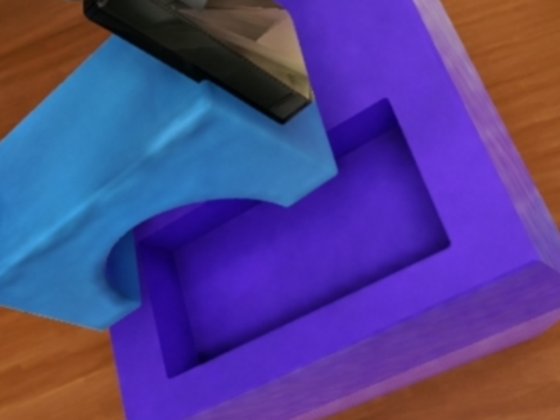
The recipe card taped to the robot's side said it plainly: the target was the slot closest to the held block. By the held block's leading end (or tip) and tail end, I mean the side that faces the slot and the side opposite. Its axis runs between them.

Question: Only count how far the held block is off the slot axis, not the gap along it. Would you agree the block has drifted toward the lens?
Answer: No
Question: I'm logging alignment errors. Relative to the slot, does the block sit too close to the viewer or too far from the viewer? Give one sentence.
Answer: It sits too far from the viewer.
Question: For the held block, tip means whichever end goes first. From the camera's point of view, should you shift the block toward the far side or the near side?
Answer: The near side
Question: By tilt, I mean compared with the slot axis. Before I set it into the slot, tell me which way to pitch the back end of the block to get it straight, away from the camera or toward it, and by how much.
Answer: Toward the camera by 11°
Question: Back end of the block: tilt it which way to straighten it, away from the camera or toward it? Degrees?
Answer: Toward the camera, 11°
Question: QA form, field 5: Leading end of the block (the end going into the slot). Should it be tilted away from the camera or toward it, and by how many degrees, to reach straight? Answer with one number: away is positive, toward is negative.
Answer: 11°
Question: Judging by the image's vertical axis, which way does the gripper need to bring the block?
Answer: Down
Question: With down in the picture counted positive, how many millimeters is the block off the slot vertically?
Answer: -3.2 mm
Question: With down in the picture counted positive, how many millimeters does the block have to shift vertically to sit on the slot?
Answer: 3.2 mm
